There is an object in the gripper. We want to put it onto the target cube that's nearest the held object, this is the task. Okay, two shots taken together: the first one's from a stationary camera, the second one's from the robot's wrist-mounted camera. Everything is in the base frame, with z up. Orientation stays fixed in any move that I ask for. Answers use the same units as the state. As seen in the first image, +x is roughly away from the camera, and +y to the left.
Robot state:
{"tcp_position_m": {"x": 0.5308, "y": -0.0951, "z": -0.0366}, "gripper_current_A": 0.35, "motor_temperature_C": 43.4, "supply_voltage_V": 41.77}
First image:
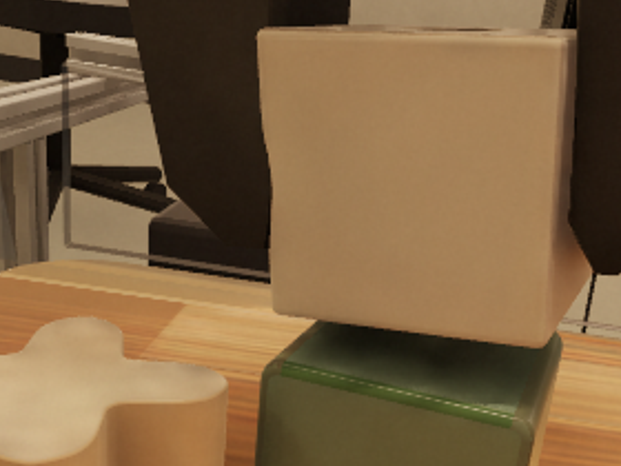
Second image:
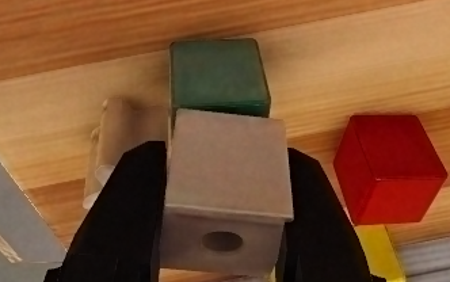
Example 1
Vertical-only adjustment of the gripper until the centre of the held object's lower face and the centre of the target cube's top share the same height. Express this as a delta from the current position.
{"x": 0.0000, "y": 0.0000, "z": -0.0051}
